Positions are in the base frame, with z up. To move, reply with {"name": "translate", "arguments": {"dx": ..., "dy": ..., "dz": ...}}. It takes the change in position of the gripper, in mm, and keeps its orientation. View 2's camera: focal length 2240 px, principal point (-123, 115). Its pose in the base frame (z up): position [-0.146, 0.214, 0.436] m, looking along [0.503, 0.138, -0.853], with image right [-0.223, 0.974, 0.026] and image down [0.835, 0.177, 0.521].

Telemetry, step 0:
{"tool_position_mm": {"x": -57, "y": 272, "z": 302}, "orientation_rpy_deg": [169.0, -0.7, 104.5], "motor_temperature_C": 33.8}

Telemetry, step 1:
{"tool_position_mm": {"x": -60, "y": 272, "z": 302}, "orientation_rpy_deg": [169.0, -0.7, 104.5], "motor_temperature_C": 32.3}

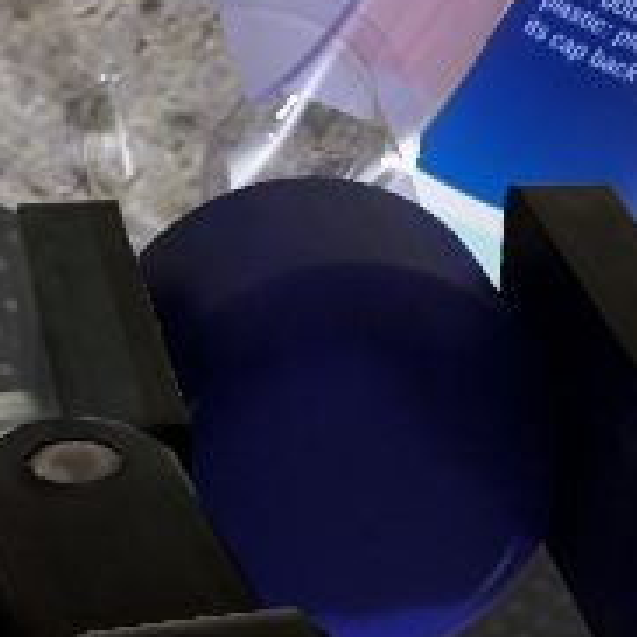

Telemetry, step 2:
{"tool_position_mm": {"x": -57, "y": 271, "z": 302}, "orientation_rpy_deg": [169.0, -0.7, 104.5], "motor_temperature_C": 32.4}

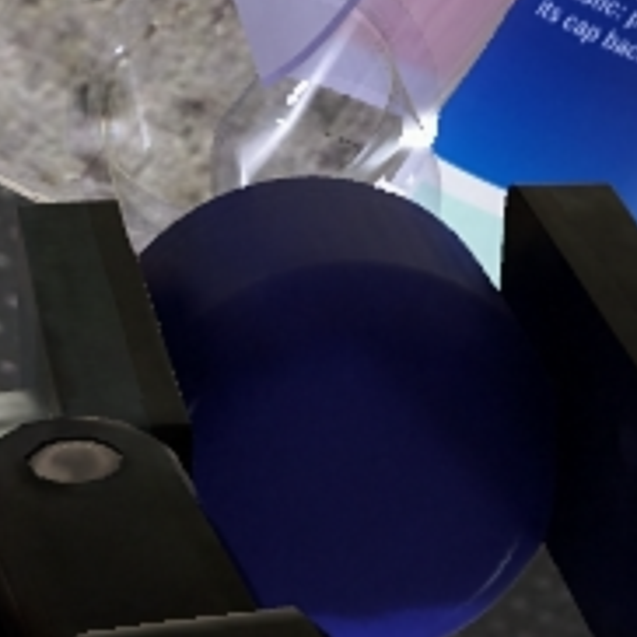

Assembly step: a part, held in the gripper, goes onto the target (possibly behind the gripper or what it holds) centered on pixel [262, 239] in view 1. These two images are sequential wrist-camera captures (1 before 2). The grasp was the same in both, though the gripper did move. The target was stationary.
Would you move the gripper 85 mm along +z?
{"name": "translate", "arguments": {"dx": 0, "dy": 0, "dz": 85}}
